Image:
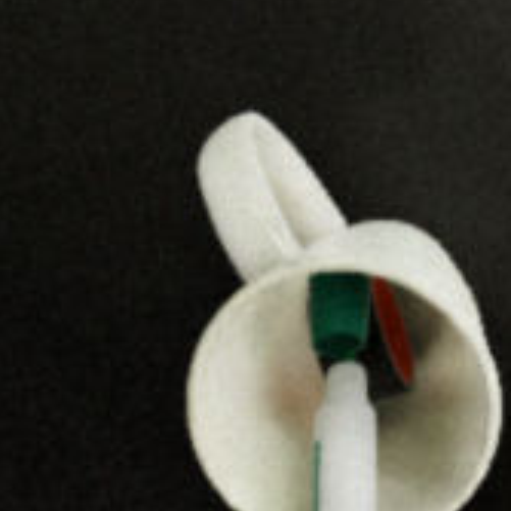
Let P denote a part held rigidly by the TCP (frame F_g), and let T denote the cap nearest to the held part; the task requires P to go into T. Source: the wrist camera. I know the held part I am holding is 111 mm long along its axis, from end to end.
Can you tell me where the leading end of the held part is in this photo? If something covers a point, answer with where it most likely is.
(346, 350)
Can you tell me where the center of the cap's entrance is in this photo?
(338, 344)
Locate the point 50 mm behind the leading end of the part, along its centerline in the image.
(343, 507)
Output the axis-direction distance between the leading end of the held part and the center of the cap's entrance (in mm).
3 mm
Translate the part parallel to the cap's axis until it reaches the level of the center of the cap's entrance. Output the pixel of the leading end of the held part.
(347, 341)
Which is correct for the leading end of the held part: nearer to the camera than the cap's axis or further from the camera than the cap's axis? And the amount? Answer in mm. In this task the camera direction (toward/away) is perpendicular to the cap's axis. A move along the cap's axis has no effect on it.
nearer, 2 mm
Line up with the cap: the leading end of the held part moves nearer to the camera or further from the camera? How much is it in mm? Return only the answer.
further, 2 mm
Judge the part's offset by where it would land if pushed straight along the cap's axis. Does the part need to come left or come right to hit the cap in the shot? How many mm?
Left, 2 mm
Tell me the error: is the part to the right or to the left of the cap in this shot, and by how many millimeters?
To the right, 2 millimeters
